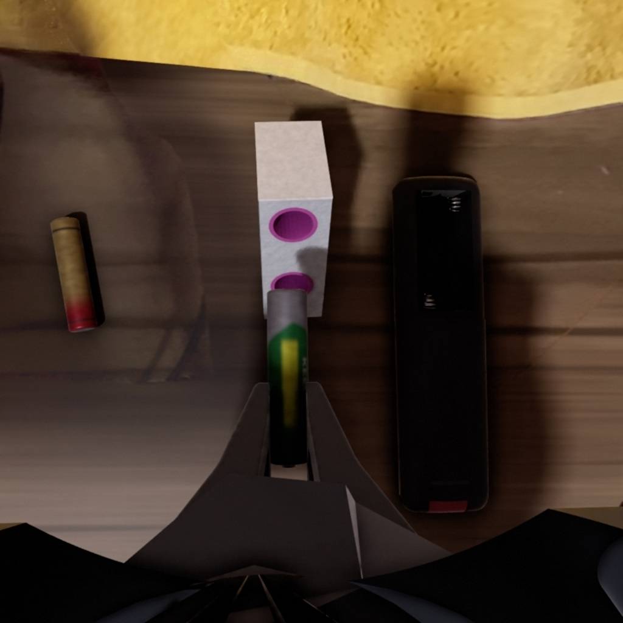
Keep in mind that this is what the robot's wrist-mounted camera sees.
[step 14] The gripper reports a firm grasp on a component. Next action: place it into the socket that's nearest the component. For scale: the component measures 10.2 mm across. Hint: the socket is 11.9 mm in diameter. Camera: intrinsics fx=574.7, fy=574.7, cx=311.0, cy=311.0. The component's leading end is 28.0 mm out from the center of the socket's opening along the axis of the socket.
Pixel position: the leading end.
(286, 290)

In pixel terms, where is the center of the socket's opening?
(293, 225)

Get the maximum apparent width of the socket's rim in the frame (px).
41

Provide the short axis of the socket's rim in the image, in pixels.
29

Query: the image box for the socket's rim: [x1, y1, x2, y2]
[273, 210, 313, 239]

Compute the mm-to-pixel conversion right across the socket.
3.4

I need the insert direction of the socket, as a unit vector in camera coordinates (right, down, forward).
[-0.09, -0.81, 0.58]

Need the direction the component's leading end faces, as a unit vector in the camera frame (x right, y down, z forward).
[-0.02, -1.00, 0.09]

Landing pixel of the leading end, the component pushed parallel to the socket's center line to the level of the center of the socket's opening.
(280, 213)

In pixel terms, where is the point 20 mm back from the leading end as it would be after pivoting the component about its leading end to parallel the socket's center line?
(292, 357)

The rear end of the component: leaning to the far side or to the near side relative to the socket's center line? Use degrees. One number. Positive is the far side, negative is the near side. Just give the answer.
31

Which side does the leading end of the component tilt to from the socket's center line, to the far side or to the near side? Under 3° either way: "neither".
Near side

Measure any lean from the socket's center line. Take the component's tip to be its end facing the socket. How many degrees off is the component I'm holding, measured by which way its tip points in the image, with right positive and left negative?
4°

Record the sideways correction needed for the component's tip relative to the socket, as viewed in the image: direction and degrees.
Left, 4°

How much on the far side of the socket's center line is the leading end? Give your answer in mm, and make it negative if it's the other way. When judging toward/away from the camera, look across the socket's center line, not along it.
-5.4

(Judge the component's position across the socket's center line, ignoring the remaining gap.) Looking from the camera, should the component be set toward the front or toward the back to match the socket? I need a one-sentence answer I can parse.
It should be set toward the back.

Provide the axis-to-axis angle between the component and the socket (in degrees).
31
